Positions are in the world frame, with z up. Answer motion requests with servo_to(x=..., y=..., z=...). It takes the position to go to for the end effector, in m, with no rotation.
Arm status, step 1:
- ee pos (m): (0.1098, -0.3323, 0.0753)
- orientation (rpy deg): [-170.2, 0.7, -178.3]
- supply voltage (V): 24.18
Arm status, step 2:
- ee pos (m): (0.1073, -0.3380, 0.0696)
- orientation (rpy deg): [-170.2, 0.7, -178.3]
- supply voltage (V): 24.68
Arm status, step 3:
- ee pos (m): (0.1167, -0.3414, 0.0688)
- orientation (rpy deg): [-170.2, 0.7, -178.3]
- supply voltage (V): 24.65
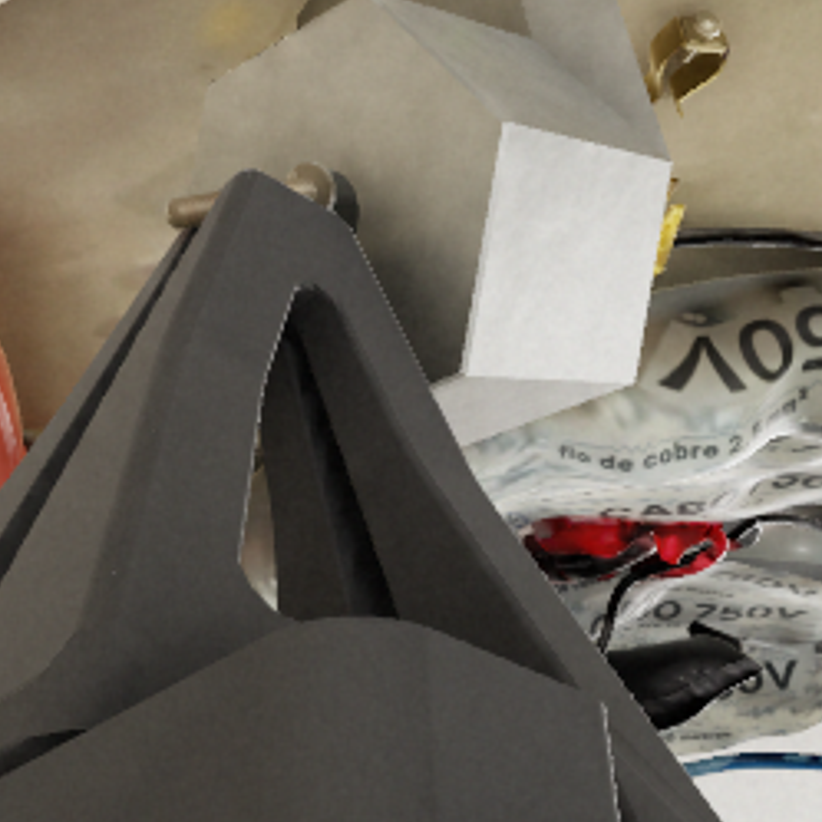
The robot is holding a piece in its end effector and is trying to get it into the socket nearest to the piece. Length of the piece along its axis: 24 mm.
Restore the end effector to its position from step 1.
servo_to(x=0.1098, y=-0.3323, z=0.0753)
